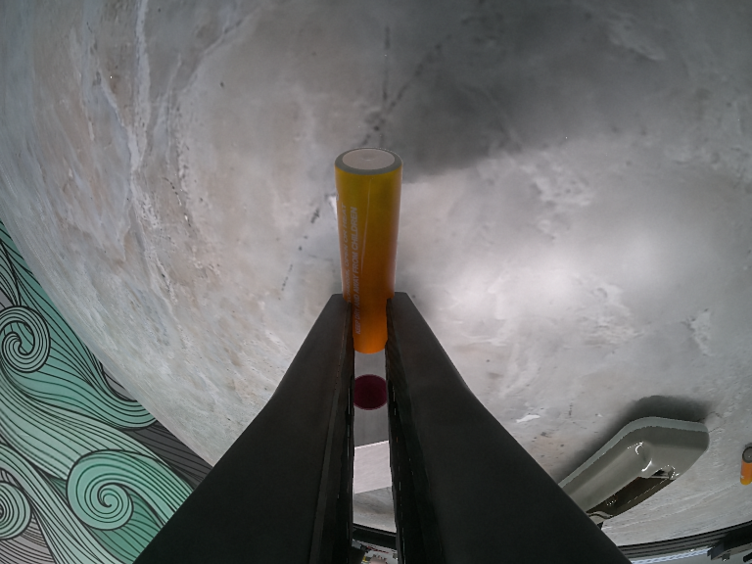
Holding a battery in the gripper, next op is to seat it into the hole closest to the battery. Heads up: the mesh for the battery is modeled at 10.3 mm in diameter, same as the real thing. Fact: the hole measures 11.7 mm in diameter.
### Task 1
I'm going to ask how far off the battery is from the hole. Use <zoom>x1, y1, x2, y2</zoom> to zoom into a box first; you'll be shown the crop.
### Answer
<zoom>170, 140, 460, 430</zoom>
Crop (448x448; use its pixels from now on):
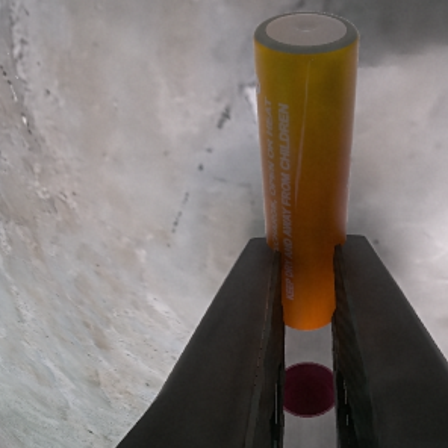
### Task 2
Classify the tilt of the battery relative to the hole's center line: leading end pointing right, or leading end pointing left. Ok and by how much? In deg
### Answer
0°
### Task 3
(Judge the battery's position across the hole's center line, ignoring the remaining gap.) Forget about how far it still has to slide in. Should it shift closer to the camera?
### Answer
No
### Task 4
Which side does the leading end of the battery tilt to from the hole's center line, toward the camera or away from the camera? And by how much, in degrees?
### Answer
away, 4°
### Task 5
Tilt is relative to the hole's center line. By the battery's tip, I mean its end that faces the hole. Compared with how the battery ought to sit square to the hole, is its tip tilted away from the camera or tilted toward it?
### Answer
Away from the camera
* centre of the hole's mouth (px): (307, 388)
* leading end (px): (306, 308)
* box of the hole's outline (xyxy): [276, 363, 338, 415]
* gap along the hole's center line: 26.0 mm
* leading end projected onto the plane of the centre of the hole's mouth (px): (307, 399)
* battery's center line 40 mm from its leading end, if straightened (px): (302, 53)
